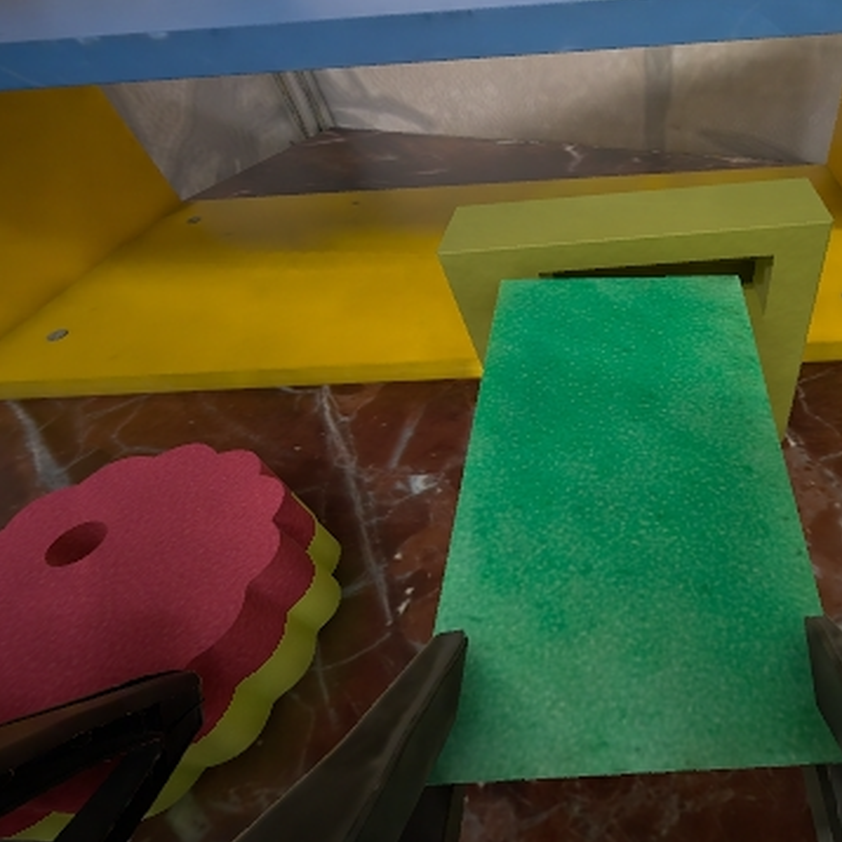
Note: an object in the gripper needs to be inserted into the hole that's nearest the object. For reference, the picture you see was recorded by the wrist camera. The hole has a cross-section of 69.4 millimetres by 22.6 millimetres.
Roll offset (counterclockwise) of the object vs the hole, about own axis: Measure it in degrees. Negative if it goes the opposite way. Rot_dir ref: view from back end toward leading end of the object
-4
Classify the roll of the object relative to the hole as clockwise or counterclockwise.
Clockwise
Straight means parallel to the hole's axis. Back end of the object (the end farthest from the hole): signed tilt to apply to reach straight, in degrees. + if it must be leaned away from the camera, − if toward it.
-6°
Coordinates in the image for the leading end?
[621, 305]
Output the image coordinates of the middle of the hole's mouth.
[657, 295]
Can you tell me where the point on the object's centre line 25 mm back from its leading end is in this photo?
[623, 366]
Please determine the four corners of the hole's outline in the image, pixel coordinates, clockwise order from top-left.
[538, 272], [774, 253], [765, 316], [553, 332]
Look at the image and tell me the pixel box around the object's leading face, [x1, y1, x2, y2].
[501, 274, 738, 332]
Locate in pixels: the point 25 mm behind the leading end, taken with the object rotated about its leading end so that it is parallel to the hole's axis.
[622, 359]
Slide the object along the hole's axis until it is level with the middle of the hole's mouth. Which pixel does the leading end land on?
[621, 297]
